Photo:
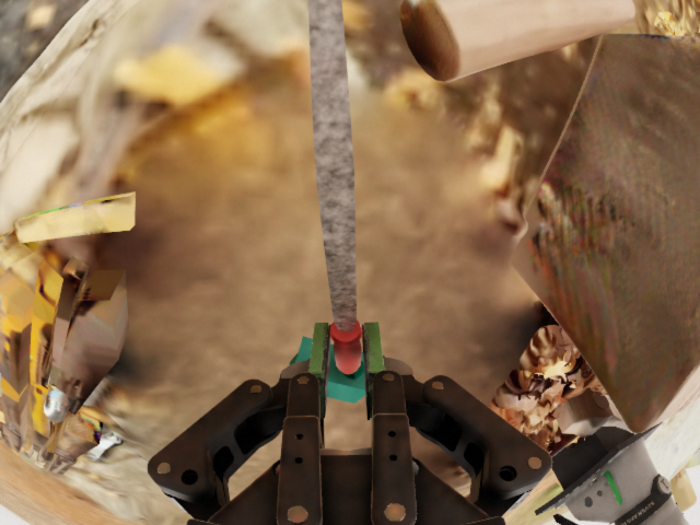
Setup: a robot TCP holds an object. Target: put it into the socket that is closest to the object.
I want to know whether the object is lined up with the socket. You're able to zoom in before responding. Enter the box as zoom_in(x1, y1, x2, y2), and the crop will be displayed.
zoom_in(280, 290, 390, 400)
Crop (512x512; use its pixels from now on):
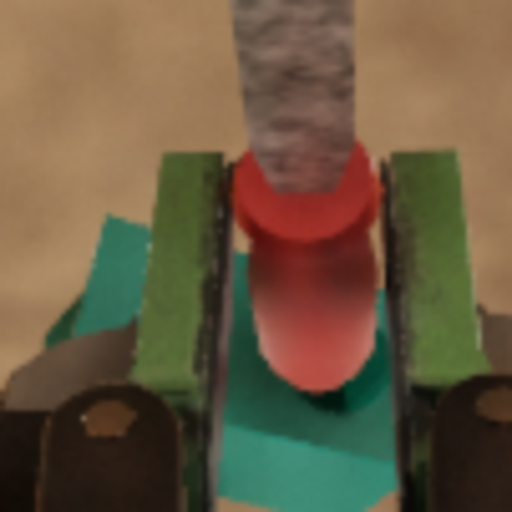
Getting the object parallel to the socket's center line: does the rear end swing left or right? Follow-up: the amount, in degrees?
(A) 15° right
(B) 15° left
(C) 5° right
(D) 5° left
A
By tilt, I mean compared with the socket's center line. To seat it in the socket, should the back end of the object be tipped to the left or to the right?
right
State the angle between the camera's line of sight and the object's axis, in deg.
17
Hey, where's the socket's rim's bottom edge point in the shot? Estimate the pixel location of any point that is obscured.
(337, 413)
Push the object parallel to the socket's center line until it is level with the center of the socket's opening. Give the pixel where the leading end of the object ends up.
(310, 361)
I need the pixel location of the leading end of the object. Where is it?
(318, 352)
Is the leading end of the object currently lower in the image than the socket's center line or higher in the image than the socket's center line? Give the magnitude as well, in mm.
0.8 mm lower
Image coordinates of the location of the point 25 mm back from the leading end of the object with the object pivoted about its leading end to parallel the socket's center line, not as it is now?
(366, 289)
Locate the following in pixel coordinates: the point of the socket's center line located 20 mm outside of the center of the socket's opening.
(375, 311)
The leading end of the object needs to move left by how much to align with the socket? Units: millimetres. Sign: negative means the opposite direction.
-3.9
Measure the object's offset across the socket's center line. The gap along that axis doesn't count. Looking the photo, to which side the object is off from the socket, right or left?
Left
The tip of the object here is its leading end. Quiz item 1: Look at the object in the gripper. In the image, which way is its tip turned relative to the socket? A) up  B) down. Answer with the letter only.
A
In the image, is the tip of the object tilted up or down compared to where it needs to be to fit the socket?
up
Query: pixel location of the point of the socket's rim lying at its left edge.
(279, 353)
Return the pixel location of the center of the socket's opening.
(336, 358)
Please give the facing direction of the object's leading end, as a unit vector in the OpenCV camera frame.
[0.02, 0.59, 0.81]
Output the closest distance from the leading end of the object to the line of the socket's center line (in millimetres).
3.9
